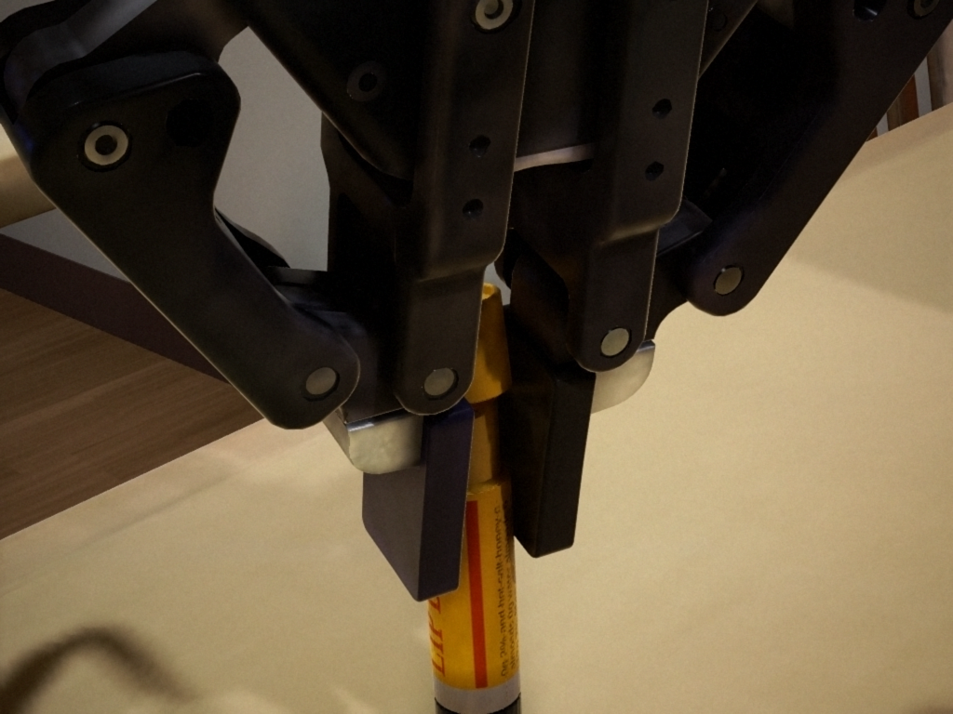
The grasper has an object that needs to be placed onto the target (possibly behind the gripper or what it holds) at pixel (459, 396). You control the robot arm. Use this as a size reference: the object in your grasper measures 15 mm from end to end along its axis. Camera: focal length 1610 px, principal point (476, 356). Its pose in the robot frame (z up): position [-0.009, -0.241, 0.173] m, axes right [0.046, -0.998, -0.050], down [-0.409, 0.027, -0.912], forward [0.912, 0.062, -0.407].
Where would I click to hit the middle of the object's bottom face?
(463, 390)

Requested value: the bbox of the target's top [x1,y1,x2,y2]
[423, 380, 496, 412]

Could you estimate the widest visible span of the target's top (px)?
73

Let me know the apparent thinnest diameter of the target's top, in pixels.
31

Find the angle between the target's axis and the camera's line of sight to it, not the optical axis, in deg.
65

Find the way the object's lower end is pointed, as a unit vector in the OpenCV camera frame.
[0.12, 0.95, 0.28]

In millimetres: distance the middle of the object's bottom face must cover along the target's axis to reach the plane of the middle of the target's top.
2.4 mm

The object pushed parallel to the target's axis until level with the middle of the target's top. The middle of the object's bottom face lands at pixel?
(463, 404)

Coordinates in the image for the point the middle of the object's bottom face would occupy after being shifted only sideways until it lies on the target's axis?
(459, 382)

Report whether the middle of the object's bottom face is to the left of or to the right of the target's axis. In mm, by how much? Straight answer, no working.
0.5 mm right

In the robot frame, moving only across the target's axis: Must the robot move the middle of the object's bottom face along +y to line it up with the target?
Yes

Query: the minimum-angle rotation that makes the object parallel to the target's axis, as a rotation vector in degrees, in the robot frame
[5, -7, 0]

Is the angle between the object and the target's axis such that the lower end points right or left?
Right

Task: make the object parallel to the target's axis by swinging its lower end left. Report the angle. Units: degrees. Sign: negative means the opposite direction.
+4

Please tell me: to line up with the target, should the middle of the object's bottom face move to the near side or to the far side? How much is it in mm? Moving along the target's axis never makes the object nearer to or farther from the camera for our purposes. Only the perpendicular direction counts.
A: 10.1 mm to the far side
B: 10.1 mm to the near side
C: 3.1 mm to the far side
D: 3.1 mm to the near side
C

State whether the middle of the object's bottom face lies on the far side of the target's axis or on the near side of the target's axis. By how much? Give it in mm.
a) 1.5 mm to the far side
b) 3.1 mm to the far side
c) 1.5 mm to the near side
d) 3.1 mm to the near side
d

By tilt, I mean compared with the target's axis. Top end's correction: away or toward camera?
toward

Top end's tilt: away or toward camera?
away

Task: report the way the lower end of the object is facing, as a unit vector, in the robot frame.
[-0.13, -0.08, -0.99]

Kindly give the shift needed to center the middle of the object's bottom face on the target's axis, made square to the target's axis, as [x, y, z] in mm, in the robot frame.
[3.1, 0.8, 0.0]
